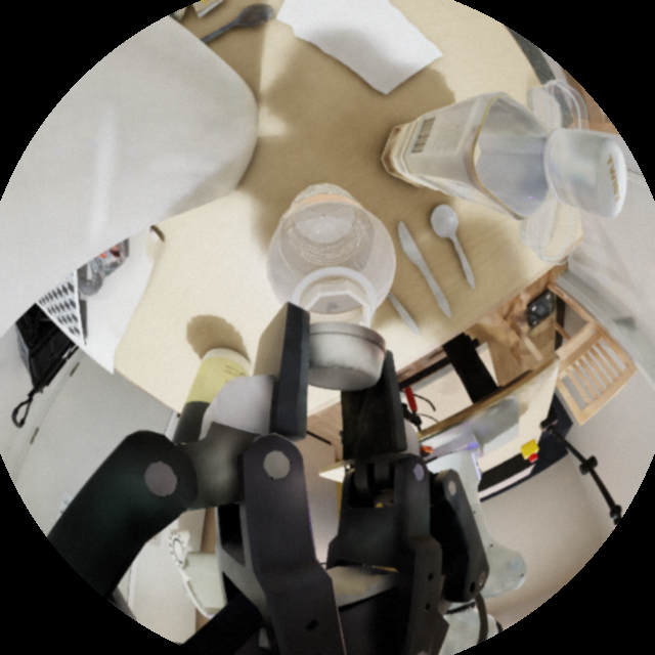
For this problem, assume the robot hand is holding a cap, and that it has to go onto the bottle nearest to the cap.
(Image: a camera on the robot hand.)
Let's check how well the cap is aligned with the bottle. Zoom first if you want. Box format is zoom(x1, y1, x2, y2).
zoom(230, 230, 410, 410)
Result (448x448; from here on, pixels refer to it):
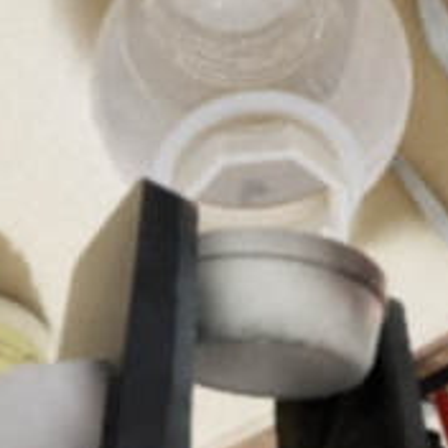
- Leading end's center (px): (269, 286)
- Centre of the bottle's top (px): (264, 226)
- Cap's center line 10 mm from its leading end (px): (261, 361)
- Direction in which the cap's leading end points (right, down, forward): [0.11, -0.86, 0.49]
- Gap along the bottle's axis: 8 mm
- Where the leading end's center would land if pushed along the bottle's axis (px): (264, 248)
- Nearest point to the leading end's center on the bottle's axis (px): (268, 264)
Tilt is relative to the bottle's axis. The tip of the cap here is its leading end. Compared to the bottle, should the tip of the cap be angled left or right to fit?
Left.
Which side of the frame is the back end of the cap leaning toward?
Left
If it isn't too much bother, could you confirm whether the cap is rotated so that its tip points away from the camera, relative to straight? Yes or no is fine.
No
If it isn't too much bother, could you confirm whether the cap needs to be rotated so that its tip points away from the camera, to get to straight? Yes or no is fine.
Yes
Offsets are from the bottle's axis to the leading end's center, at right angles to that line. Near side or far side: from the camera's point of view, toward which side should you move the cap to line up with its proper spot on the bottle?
Near side
